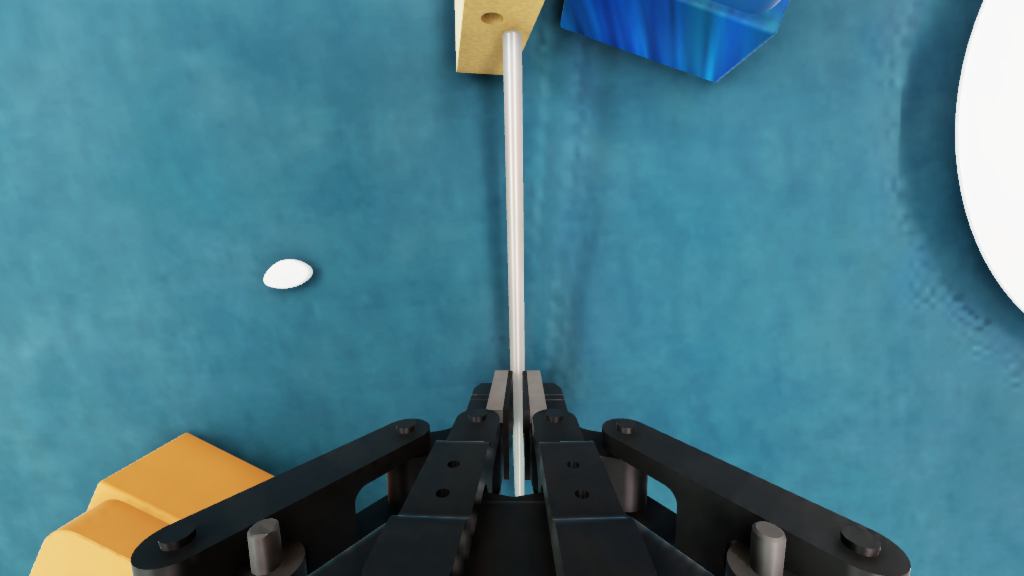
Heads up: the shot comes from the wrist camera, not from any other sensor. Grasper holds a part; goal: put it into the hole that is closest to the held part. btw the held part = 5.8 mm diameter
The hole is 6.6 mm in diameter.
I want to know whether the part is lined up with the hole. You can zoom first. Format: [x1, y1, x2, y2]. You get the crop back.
[410, 0, 590, 180]
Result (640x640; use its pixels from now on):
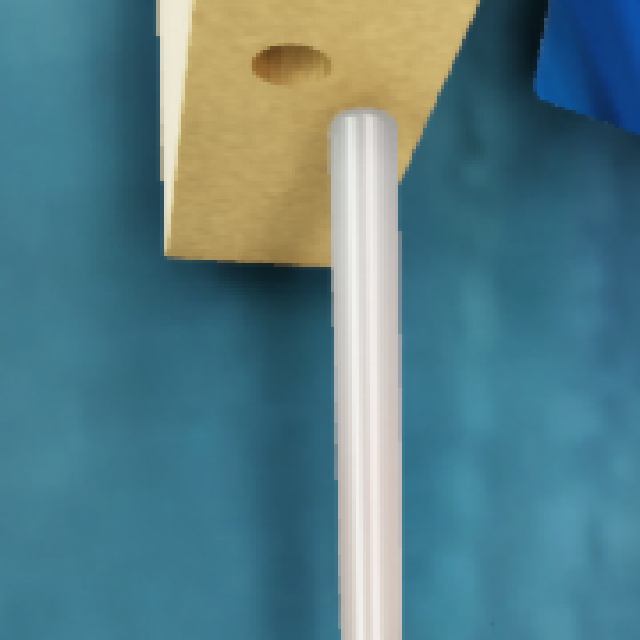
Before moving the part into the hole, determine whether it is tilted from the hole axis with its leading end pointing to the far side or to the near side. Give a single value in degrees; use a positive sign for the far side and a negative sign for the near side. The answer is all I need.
-8
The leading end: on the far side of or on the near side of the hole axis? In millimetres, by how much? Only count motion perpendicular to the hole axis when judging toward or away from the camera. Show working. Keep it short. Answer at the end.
Leading end at [363, 116], hole at [291, 66]
Gap along the axis ≈ 2.0 mm
Pushed straight in, it lands at [363, 90]
Its miss has a component of 24.8 px to the far side
Scale that way ≈ 6.3 px/mm
Offset = 24.8 / 6.3 = 3.9 mm
So: 3.9 mm to the far side
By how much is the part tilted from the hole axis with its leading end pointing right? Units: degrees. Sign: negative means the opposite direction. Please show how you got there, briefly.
Leading end at [363, 116]
30 mm back along its center line: [369, 487]
If it were straight, that would be at [366, 479]
The difference has a component of 3.7 px right
At about 11.17 px/mm, that's 3.7 / 11.17 = 0.3 mm
Its rear end leans asin(0.3 / 30) = 1° that way, so its leading end points left
So: -1
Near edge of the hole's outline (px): [290, 43]
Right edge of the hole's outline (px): [332, 66]
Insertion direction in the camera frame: [-0.01, -0.99, -0.12]
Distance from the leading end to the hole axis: 7.1 mm
